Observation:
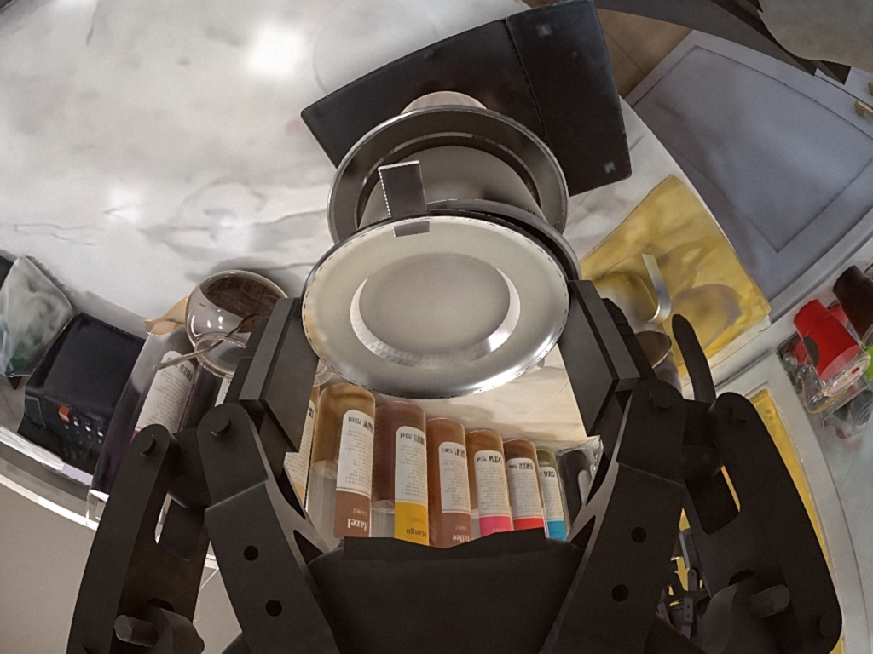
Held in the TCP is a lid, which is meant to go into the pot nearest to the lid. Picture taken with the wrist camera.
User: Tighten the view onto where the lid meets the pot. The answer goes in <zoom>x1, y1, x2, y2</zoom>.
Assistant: <zoom>220, 0, 720, 500</zoom>
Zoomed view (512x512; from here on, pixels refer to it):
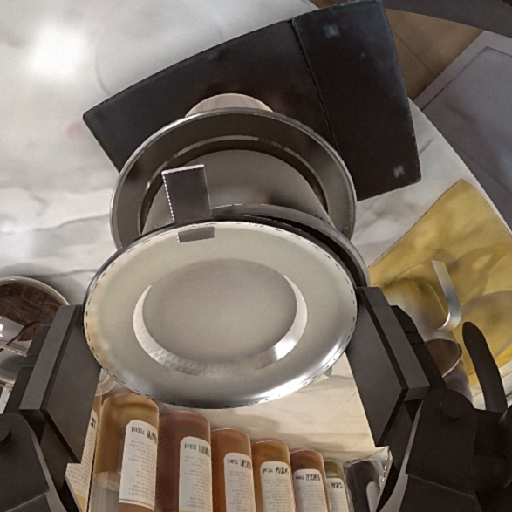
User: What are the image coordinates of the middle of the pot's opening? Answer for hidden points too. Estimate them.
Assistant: [245, 321]
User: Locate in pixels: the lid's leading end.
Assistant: [219, 311]
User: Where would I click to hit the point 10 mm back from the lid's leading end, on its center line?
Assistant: [221, 339]
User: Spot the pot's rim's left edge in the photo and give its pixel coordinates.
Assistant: [126, 331]
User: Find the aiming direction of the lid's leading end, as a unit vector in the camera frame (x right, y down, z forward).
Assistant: [-0.04, -0.76, 0.65]
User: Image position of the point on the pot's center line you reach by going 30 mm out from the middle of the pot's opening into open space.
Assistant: [254, 413]
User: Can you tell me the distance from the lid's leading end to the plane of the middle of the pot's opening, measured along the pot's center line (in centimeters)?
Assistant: 0.10 cm
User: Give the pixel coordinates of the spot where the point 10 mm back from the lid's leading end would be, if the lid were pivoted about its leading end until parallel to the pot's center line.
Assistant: [220, 339]
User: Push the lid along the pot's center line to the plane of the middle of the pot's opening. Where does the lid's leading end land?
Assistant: [219, 309]
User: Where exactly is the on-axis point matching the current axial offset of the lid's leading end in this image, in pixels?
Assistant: [245, 324]
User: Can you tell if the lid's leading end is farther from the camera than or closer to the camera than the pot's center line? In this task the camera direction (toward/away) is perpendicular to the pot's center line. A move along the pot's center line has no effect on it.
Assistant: closer
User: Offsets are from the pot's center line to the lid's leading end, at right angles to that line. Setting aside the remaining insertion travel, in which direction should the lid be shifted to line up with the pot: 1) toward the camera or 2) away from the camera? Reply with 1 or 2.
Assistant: 2
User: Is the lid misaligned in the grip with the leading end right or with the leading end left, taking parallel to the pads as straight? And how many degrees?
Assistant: 0 deg
